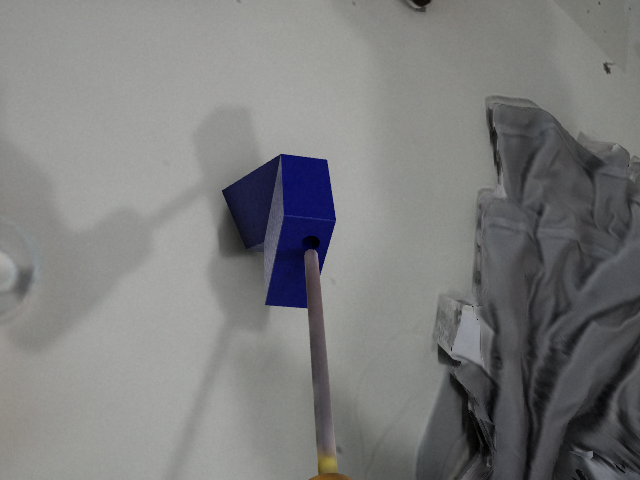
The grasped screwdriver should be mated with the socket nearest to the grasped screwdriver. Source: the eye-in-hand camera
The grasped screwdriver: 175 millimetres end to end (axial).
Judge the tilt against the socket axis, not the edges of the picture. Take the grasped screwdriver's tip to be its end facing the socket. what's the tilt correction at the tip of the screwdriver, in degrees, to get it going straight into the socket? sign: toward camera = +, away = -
+6°
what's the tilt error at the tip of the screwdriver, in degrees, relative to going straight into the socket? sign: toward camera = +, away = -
-6°
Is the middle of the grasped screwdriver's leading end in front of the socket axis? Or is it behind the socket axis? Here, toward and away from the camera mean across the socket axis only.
Behind
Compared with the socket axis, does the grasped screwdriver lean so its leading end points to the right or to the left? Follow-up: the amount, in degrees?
1 degree right
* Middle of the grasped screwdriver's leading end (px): [311, 254]
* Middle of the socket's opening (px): [310, 243]
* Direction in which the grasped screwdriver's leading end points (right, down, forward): [-0.05, -0.59, 0.80]
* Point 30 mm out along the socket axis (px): [316, 309]
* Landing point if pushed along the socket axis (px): [310, 249]
